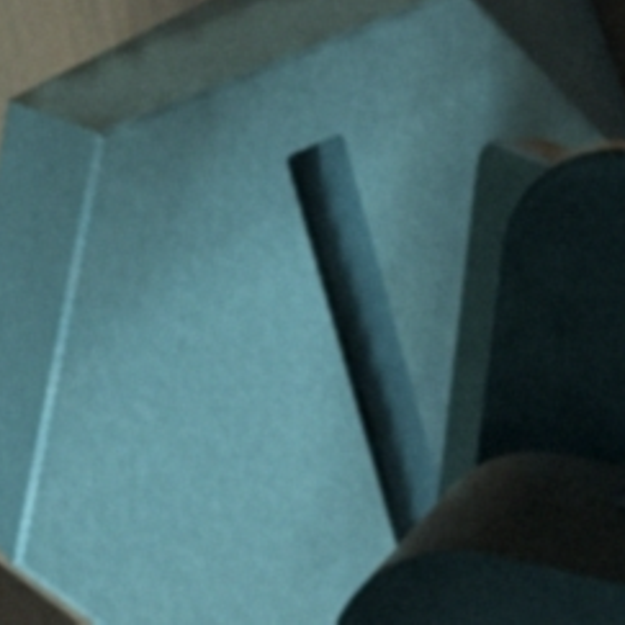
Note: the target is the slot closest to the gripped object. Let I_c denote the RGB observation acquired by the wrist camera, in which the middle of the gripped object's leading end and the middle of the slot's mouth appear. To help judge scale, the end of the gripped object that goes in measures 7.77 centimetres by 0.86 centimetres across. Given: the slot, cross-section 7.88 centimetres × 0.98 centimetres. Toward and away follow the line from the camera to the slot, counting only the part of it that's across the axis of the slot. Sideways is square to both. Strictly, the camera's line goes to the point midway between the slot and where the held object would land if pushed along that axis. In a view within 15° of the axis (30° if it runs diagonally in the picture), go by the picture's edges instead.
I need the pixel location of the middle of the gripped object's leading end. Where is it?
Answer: [473, 407]
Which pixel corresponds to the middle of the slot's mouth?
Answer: [381, 384]
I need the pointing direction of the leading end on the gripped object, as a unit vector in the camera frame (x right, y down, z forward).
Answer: [-0.34, -0.20, 0.92]
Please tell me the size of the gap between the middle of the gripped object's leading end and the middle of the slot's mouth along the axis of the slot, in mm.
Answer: 26.1 mm
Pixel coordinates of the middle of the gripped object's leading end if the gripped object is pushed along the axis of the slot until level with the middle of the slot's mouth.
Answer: [378, 361]
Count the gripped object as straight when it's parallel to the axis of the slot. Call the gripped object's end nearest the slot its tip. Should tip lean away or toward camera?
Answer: toward
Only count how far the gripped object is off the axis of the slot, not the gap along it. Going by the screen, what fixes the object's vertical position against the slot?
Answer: Bring it lower
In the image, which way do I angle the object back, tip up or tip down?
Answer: Tip down
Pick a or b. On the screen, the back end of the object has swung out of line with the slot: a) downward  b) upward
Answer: a
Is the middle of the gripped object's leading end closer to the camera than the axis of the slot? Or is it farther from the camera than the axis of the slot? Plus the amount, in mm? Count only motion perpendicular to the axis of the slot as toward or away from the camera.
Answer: Closer, 2.5 mm
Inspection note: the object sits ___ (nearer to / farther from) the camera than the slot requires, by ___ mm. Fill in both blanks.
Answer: Nearer to, 2.5 mm
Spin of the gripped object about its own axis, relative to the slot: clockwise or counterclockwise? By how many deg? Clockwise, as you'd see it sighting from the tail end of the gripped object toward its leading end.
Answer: Clockwise, 22 degrees
